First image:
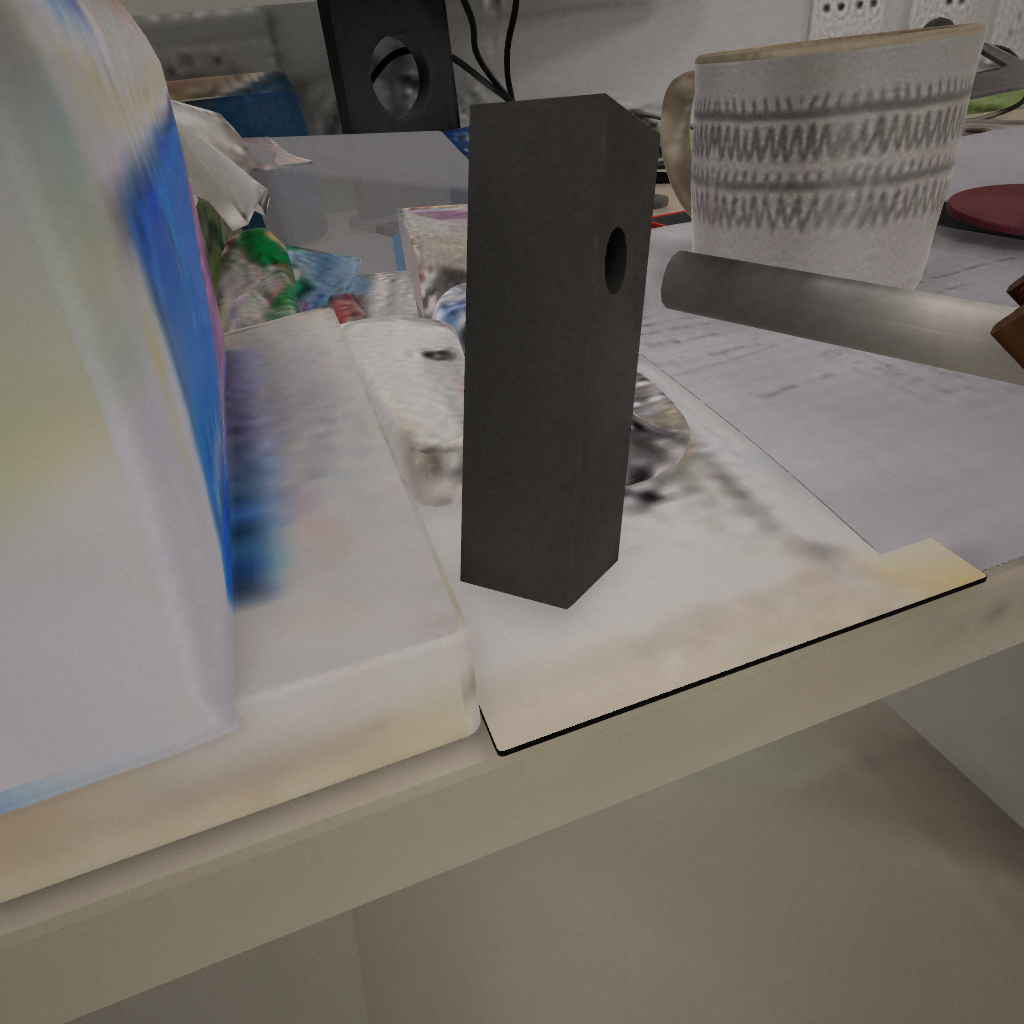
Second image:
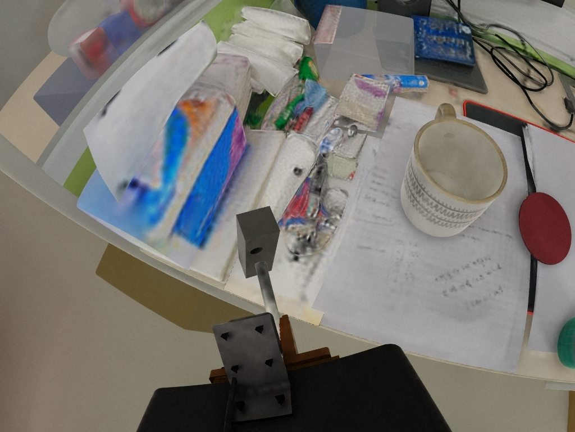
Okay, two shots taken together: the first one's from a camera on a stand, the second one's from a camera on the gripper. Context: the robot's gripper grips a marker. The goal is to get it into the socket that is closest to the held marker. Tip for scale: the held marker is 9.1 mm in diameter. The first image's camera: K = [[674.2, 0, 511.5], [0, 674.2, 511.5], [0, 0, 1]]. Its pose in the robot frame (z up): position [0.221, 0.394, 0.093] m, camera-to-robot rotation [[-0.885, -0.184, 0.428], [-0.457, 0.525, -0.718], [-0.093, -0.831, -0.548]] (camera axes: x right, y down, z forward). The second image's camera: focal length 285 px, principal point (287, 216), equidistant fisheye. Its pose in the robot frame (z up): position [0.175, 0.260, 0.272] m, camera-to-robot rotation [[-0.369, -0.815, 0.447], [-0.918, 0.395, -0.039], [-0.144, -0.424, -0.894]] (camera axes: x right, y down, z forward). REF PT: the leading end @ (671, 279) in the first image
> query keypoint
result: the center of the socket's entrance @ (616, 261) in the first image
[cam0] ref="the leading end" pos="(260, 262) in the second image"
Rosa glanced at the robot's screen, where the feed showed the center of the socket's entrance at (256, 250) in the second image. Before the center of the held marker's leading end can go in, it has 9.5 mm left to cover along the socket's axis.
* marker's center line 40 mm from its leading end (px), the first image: (950, 333)
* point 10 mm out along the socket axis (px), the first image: (676, 262)
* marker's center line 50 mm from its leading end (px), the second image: (275, 325)
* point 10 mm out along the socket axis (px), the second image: (260, 261)
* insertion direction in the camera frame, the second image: [-0.37, -0.81, 0.45]
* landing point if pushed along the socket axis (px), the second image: (256, 252)
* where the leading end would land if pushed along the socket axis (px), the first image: (614, 277)

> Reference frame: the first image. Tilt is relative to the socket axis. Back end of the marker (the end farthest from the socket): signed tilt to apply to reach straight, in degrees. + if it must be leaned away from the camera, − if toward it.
6.2°

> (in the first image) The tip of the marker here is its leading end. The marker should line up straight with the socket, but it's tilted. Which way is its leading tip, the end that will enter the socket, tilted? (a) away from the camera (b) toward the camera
a

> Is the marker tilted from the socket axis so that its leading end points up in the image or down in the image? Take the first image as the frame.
up

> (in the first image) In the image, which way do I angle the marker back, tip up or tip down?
Tip down

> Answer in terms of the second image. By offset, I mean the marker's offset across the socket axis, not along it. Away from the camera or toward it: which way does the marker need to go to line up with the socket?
toward

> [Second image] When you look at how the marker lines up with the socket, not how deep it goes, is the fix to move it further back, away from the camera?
No

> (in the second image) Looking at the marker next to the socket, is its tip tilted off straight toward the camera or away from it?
Its tip is tilted off toward the camera.

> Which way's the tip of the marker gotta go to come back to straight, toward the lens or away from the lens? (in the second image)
Away
